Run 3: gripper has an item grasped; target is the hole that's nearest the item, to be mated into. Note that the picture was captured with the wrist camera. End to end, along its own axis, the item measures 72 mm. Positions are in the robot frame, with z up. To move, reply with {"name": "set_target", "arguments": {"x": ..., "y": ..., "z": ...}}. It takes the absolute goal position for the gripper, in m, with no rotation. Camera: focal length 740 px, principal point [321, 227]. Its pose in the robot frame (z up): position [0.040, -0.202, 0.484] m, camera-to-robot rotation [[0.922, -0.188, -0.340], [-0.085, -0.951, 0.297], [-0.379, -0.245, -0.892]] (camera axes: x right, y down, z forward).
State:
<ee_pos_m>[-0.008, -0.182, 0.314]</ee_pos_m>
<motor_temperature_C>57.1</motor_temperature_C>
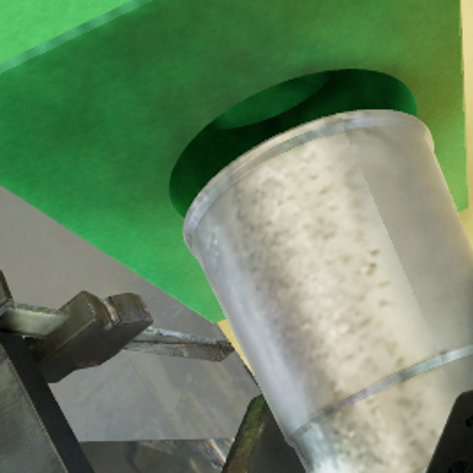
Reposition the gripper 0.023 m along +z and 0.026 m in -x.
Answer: {"name": "set_target", "arguments": {"x": -0.034, "y": -0.182, "z": 0.337}}
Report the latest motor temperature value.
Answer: 57.1 C
